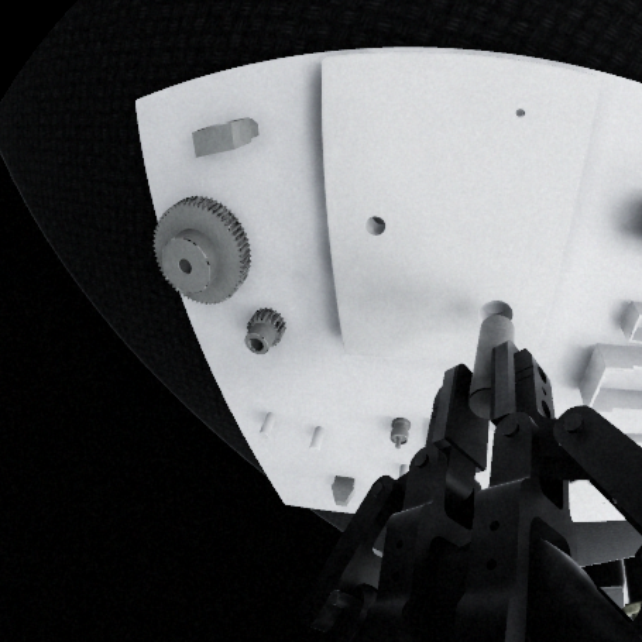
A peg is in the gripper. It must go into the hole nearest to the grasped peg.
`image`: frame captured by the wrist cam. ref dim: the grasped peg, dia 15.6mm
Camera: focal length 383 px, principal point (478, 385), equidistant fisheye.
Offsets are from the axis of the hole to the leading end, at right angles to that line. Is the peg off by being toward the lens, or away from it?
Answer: Toward the lens, 4 mm.

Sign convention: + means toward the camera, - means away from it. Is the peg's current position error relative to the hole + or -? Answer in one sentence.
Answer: The error is +.

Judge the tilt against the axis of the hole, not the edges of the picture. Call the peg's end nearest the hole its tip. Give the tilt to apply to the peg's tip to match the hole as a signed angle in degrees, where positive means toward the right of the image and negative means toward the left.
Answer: -6°

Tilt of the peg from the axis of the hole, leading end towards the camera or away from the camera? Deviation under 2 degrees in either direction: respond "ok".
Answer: away

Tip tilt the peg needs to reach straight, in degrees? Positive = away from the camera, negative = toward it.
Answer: -4°

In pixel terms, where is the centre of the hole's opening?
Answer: (495, 315)

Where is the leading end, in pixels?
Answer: (497, 329)

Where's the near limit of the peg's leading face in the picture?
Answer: (496, 314)

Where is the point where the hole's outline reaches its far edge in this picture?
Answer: (496, 328)

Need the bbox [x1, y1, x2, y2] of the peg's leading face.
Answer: [480, 314, 514, 343]

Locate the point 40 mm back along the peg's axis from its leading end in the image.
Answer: (491, 388)

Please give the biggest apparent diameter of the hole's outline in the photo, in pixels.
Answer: 34 px

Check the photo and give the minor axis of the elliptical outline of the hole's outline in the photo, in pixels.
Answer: 28 px

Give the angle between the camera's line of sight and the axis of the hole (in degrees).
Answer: 35 degrees

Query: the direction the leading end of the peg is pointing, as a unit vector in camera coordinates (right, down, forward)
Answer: [0.10, -0.66, 0.75]

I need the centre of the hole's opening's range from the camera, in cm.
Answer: 18.9 cm

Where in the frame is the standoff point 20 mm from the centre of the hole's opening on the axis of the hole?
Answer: (497, 340)

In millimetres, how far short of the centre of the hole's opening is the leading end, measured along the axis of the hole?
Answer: 17 mm

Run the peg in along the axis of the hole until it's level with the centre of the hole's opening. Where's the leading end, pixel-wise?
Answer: (495, 308)

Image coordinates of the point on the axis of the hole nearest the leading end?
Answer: (497, 335)

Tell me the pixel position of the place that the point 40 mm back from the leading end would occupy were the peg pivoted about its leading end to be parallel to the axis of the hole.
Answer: (502, 393)
